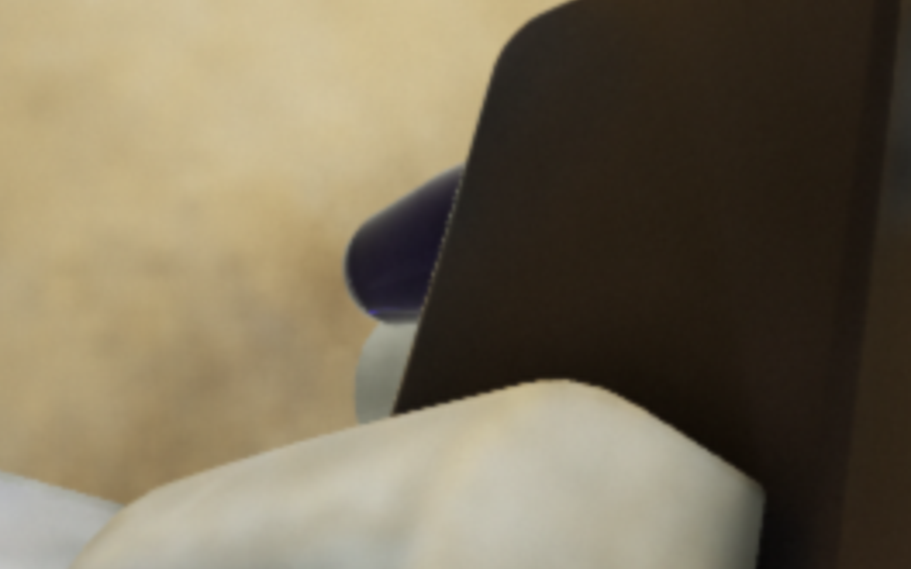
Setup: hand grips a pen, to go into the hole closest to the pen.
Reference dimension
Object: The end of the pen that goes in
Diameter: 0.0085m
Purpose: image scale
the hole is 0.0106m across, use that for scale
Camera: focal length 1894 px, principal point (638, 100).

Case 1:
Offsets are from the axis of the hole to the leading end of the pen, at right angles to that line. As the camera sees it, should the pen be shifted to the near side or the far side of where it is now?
the far side

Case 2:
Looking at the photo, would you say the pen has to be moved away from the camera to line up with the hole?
Yes

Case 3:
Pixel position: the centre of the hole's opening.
(430, 406)

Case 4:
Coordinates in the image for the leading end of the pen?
(371, 277)

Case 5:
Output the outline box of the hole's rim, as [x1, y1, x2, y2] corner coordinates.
[354, 308, 502, 507]

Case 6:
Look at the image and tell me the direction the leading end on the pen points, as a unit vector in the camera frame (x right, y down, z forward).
[-0.76, 0.28, 0.59]

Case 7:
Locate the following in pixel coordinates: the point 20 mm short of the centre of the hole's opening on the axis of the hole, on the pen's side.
(720, 324)

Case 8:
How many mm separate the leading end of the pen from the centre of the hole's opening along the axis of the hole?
2.2 mm

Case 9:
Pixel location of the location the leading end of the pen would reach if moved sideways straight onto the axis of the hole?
(459, 398)

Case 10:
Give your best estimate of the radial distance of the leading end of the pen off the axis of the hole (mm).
8.2 mm
